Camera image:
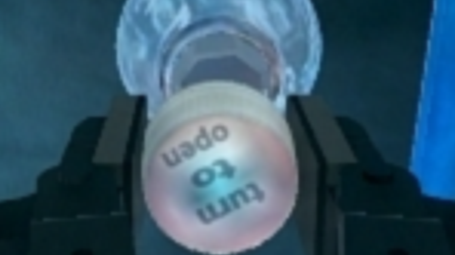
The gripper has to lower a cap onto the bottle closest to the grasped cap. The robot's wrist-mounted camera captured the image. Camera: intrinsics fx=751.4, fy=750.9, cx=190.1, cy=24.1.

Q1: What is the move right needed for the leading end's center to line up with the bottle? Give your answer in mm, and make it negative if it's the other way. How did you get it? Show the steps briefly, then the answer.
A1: Leading end at [217, 150], bottle at [222, 99]
Gap along the axis ≈ 25.2 mm
Pushed straight on, it lands at [215, 107]
Its miss has a component of 7.5 px left
Scale that way ≈ 4.18 px/mm
Offset = 7.5 / 4.18 = 1.8 mm
Final answer: 1.8
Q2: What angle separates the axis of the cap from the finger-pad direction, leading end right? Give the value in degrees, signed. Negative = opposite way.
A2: 0
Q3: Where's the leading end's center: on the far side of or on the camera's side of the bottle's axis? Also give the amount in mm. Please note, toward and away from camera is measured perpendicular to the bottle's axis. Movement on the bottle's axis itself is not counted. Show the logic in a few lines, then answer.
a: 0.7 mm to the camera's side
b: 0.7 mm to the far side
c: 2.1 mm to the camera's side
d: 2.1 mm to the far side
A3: Leading end at [217, 150], bottle at [222, 99]
Gap along the axis ≈ 25.2 mm
Pushed straight on, it lands at [215, 107]
Its miss has a component of 8.1 px away from the camera
Scale that way ≈ 3.94 px/mm
Offset = 8.1 / 3.94 = 2.1 mm
Final answer: d
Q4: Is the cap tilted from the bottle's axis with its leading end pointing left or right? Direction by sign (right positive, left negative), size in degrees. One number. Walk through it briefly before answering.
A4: Leading end at [217, 150]
10 mm back along its center line: [219, 171]
If it were straight, that would be at [218, 171]
The difference has a component of 0.9 px right
At about 5.15 px/mm, that's 0.9 / 5.15 = 0.2 mm
Its rear end leans asin(0.2 / 10) = 1° that way, so its leading end points left
Final answer: -1
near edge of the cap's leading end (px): [213, 79]
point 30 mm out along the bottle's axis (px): [226, 150]
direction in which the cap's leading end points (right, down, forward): [0.00, -0.23, 0.97]
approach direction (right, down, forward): [0.02, -0.25, 0.97]
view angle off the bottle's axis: 20°
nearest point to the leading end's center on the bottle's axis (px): [225, 141]
